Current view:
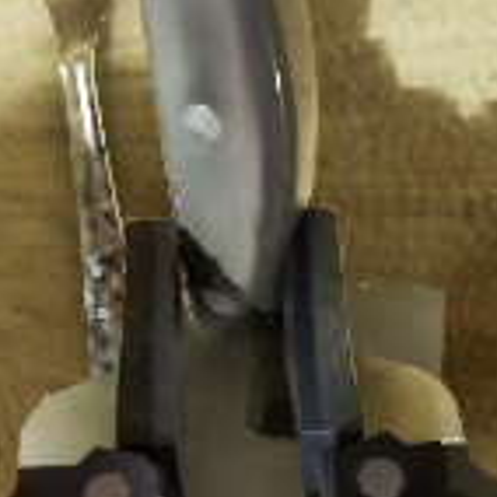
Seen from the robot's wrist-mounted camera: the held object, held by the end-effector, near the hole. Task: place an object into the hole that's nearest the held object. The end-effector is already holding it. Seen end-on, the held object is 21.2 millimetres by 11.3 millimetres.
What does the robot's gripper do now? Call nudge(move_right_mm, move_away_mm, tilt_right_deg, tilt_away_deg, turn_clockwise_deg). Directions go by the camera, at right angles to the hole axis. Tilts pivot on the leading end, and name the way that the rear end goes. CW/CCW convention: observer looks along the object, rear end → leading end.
nudge(9.2, -11.2, -4, 0, -12)

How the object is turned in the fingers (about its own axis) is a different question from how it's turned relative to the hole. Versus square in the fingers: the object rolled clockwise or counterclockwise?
Clockwise

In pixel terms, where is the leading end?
(257, 337)

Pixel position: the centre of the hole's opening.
(322, 398)

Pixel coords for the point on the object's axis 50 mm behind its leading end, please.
(243, 130)

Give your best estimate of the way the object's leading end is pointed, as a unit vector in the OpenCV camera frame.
[0.00, 0.64, 0.77]

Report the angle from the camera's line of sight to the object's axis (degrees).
33 degrees

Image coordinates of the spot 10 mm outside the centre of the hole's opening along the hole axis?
(319, 368)

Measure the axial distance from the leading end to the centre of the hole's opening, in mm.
4.6 mm

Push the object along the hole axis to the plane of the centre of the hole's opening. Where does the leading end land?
(260, 350)

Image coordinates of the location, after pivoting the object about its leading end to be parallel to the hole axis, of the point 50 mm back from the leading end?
(214, 136)
